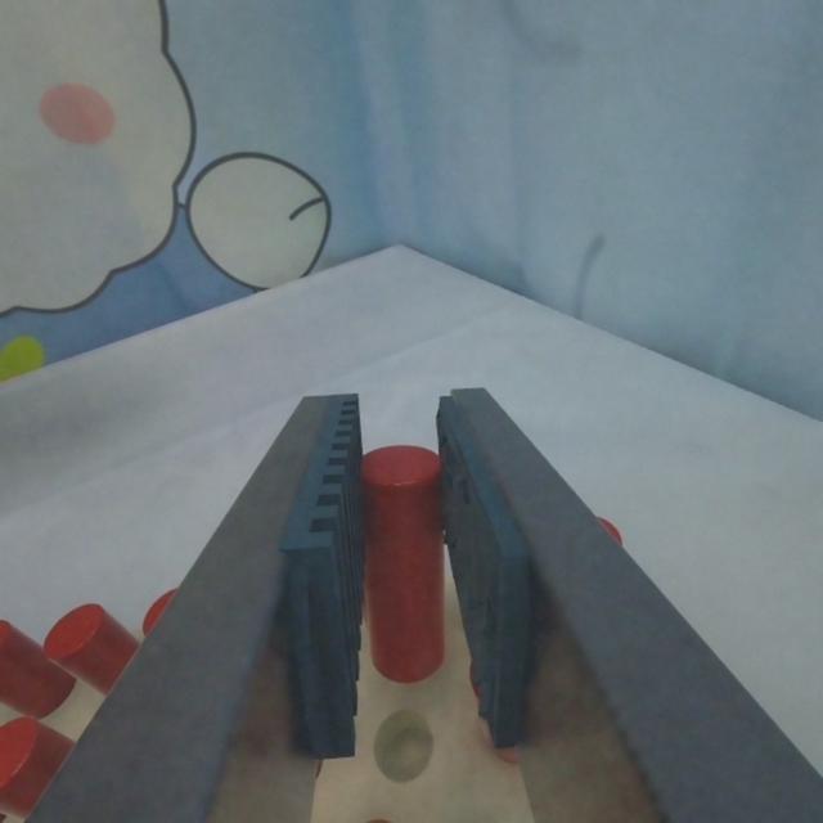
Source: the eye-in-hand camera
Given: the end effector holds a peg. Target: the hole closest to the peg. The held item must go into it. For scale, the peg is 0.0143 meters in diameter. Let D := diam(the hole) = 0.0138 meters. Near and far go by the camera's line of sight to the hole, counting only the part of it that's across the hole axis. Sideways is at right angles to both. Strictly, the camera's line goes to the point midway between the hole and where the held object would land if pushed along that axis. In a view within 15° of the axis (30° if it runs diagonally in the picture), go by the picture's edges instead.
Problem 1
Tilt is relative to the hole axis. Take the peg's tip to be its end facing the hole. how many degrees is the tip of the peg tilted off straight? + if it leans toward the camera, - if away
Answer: +11°
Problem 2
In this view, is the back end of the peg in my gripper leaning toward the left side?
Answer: No
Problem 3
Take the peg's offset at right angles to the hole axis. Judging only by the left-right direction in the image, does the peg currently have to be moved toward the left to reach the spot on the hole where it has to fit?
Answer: Yes
